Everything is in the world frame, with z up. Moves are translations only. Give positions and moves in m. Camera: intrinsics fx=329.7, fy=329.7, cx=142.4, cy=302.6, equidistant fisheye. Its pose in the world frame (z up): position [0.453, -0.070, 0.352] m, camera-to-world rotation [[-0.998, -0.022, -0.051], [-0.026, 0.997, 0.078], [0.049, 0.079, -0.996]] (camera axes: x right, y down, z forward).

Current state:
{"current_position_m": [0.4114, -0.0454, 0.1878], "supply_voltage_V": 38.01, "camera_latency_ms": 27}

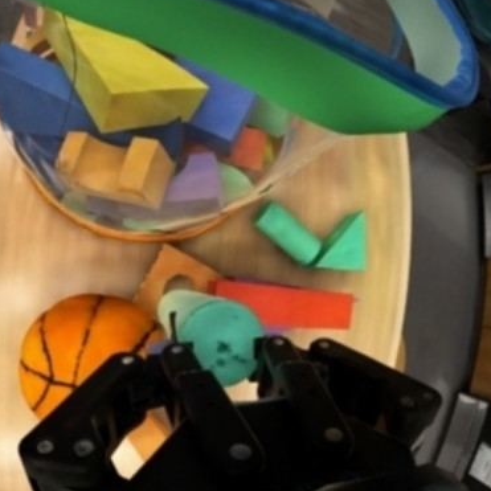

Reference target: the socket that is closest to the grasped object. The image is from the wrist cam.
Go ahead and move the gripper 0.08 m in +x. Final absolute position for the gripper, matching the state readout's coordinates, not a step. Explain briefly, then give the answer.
Now at [0.4114, -0.0454, 0.1878]
Move by [0.0800, 0.0000, 0.0000]
x: 0.4114 + 0.0800 = 0.4914
y: -0.0454 + 0.0000 = -0.0454
z: 0.1878 + 0.0000 = 0.1878
So: [0.4914, -0.0454, 0.1878]
